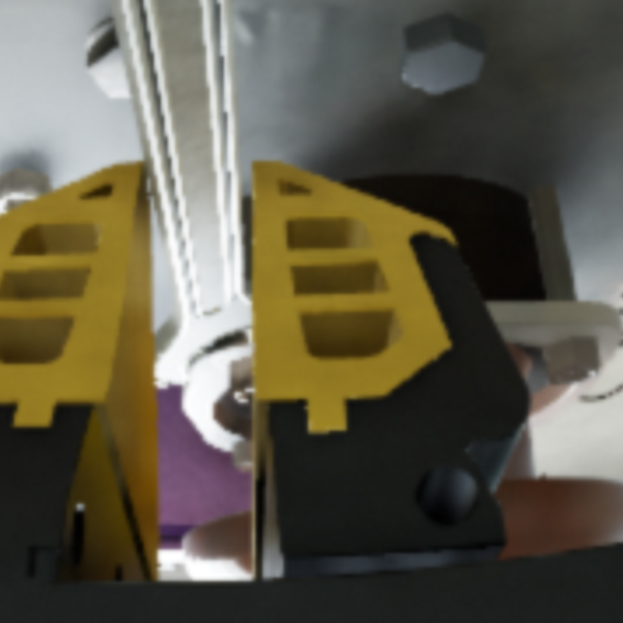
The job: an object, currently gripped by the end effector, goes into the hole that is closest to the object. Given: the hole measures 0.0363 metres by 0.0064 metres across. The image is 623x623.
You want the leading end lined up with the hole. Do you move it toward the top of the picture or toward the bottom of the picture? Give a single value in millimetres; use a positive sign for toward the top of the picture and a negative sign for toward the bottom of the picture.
-18.9

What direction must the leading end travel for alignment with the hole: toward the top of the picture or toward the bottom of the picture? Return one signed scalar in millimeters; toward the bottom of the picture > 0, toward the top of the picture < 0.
18.9

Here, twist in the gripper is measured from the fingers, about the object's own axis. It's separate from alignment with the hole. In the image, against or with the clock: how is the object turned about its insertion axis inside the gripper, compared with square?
against the clock

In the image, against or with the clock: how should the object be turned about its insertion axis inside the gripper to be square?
with the clock

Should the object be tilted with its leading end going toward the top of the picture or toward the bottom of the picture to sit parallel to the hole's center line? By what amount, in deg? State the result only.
3.5 degrees down

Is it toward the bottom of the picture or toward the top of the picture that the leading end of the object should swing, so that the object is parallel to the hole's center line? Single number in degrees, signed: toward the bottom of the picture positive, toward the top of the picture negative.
3.5

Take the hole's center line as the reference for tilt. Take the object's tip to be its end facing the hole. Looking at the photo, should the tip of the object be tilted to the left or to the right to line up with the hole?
To the left.

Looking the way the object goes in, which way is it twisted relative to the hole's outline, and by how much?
Counterclockwise, 27.5°

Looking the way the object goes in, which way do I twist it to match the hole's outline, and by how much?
Clockwise, 27.5°

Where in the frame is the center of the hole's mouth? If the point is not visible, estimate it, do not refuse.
[199, 533]

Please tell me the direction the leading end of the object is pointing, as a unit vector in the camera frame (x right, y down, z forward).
[0.11, 0.49, 0.86]

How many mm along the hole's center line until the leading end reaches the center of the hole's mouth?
Hard to tell when looking along the axis: probably 109 to 145 mm. A look from the side would settle it.

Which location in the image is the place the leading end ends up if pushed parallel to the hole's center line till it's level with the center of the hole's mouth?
[219, 483]
